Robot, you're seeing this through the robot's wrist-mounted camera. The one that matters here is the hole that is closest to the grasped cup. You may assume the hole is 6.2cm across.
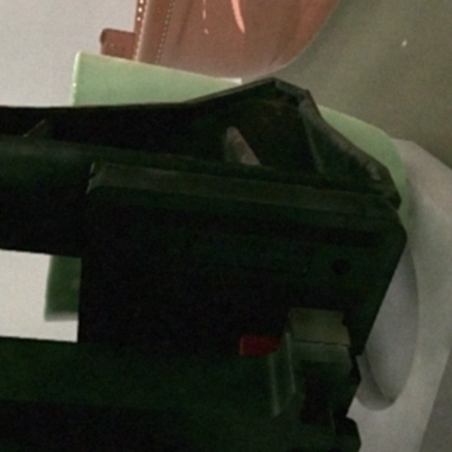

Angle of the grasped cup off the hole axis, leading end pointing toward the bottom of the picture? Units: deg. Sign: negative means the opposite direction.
-3

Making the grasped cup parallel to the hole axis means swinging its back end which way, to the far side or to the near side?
Far side

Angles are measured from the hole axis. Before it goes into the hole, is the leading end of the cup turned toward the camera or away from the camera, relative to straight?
away

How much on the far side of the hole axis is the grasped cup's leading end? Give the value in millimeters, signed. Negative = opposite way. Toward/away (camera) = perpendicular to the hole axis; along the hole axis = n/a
1.5

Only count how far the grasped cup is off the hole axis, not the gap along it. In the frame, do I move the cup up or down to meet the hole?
down

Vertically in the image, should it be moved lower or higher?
Lower

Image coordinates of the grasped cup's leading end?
(366, 207)

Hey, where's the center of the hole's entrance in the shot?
(370, 304)

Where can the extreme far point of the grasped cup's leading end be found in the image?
(330, 208)

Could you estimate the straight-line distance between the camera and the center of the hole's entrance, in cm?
21.2 cm

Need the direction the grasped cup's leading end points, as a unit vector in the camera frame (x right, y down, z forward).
[0.96, 0.13, 0.25]

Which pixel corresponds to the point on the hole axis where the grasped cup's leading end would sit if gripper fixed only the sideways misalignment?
(362, 303)

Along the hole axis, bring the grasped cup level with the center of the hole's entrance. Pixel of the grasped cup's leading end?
(374, 208)
